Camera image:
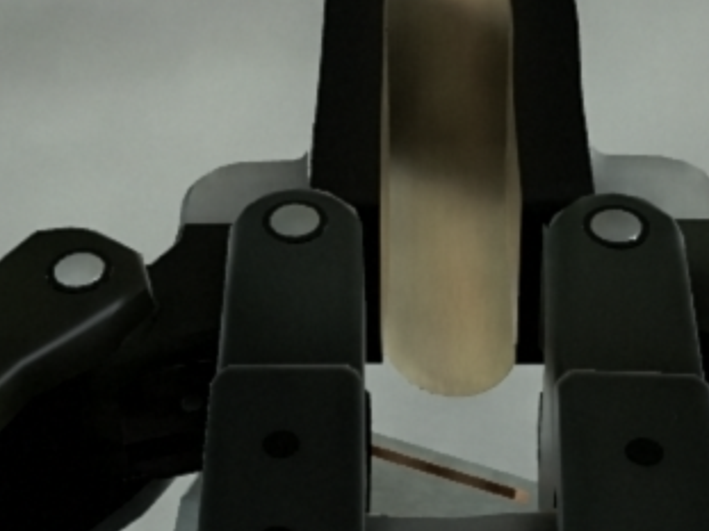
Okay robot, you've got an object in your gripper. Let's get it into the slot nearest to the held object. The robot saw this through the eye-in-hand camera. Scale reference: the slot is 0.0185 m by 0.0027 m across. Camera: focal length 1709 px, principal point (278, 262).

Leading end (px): (449, 394)
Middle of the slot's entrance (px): (439, 471)
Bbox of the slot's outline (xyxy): [362, 443, 517, 499]
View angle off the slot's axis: 62 deg
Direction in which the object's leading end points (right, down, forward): [0.04, 0.90, 0.44]
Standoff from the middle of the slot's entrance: 4.8 mm
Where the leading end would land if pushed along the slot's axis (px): (439, 428)
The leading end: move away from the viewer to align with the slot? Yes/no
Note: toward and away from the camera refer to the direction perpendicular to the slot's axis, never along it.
No
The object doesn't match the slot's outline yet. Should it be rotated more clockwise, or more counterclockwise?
It should be rotated more counterclockwise.
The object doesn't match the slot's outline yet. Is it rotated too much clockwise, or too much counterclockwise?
It's rotated too much clockwise.
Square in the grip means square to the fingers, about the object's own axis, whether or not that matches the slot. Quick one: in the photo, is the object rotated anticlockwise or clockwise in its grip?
It's rotated clockwise in its grip.
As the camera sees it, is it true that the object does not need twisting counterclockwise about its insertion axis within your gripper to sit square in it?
No
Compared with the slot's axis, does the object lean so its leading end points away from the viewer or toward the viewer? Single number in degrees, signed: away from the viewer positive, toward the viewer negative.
+6
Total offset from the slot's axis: 11.0 mm
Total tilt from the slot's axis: 14 deg
